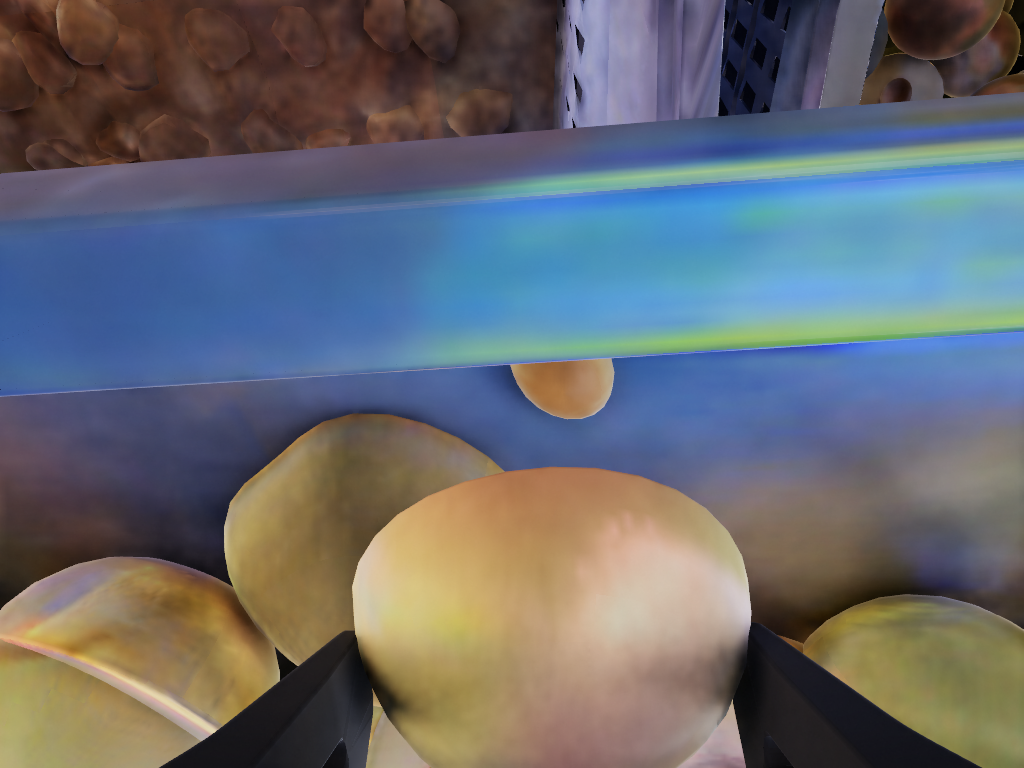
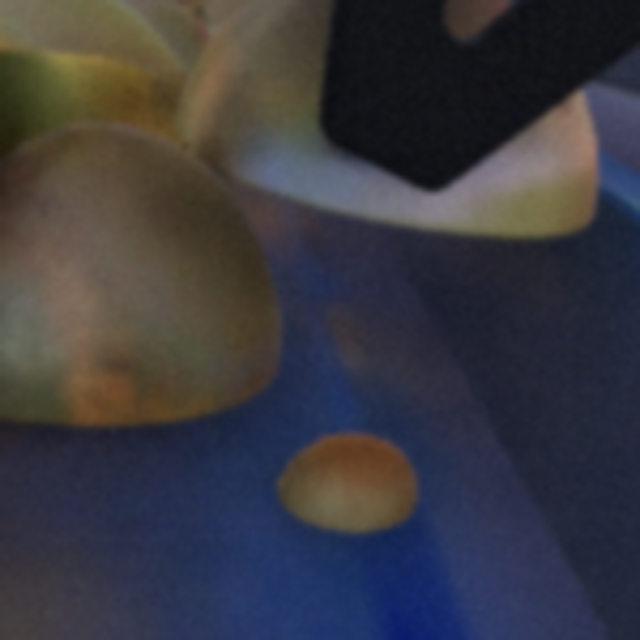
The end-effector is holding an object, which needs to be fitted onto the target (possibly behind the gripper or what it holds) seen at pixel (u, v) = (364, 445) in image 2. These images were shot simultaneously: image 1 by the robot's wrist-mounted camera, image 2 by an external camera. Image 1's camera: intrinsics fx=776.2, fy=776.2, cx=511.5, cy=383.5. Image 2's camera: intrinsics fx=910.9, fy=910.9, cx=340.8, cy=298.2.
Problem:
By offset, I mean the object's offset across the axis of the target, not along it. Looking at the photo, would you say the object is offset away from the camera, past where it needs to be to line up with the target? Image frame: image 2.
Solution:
Yes

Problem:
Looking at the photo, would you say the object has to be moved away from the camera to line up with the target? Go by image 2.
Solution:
No

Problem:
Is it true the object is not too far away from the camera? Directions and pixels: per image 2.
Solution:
No

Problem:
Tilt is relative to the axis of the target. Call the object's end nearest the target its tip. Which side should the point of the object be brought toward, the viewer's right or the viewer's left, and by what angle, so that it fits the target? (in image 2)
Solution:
The viewer's left, 4.0°

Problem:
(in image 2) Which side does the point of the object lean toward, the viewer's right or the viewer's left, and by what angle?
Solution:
The viewer's right, 4.0°

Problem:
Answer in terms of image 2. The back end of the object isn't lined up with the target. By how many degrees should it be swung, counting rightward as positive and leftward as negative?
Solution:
+4.0°

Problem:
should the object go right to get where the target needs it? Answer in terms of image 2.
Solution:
yes
